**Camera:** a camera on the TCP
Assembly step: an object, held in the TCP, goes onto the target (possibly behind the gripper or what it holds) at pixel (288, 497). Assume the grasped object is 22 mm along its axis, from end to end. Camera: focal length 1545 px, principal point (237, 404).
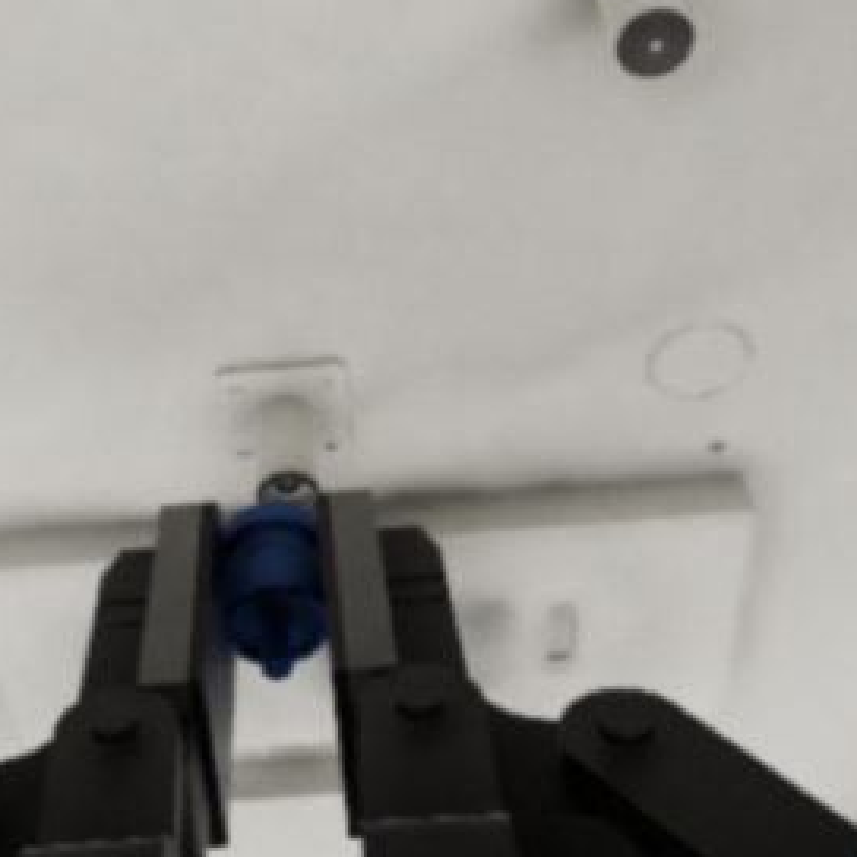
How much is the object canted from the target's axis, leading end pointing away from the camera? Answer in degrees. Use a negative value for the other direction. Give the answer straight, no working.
8.8
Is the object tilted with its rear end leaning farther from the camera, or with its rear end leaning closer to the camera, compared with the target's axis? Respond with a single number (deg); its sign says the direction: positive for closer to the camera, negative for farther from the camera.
8.8
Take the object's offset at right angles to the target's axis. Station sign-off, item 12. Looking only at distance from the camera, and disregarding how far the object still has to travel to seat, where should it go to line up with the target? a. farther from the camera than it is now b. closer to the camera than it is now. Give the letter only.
a
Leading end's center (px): (273, 544)
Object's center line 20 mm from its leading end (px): (278, 657)
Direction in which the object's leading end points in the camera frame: [-0.01, -0.57, 0.82]
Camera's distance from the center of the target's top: 20.4 cm
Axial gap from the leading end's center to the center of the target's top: 10.8 mm
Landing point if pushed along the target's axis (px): (270, 482)
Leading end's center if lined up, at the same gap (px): (291, 559)
